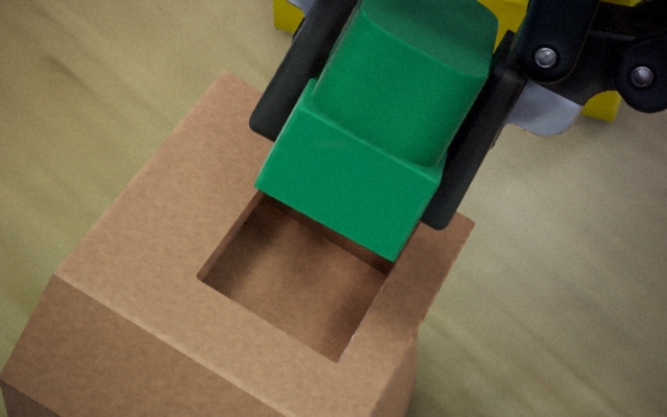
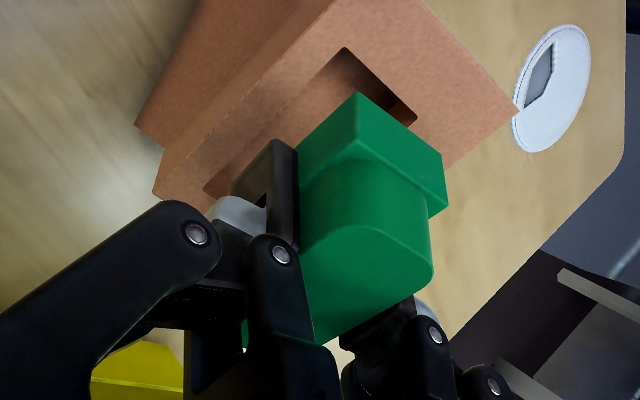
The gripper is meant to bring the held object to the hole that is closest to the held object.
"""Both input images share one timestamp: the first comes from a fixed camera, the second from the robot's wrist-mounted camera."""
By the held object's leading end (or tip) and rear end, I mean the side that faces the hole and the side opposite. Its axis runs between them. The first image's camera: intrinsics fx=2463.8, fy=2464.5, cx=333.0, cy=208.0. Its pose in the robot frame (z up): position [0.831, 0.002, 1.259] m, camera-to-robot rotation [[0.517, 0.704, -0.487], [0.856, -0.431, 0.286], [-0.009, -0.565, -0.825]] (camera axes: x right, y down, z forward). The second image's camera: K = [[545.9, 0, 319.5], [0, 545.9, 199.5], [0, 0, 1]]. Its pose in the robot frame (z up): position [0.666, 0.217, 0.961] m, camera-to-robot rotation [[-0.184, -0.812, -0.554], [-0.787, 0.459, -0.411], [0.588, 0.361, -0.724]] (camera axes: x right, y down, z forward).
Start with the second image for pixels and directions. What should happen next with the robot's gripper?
Swing the held object's rear end 9° right and 9° closer to the camera, pivoting on its leading end. Roll it 5° clockwise, as seen from its rear end. Shift the held object 3.4 mm left. Then push it straight in.

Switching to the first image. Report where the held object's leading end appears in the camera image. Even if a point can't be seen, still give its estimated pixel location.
(341,177)

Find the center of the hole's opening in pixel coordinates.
(314,247)

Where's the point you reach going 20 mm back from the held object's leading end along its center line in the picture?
(387,95)

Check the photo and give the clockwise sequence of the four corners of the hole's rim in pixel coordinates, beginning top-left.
(293,141), (422,219), (337,364), (194,277)

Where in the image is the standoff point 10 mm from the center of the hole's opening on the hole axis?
(335,212)

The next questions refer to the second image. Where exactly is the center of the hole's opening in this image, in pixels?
(307,154)

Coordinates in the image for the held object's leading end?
(323,188)

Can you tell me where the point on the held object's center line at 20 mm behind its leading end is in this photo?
(318,242)

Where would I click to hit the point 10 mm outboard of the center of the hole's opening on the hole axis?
(309,171)

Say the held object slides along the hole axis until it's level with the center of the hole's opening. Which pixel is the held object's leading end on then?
(318,154)

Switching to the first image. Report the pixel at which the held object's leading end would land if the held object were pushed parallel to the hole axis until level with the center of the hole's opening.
(301,245)

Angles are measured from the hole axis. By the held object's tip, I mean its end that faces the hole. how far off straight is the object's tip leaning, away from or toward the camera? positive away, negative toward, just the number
-13°

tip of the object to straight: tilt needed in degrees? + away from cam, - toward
+13°

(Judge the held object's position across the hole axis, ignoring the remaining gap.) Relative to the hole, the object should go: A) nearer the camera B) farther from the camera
B

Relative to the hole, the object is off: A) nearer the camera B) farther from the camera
A
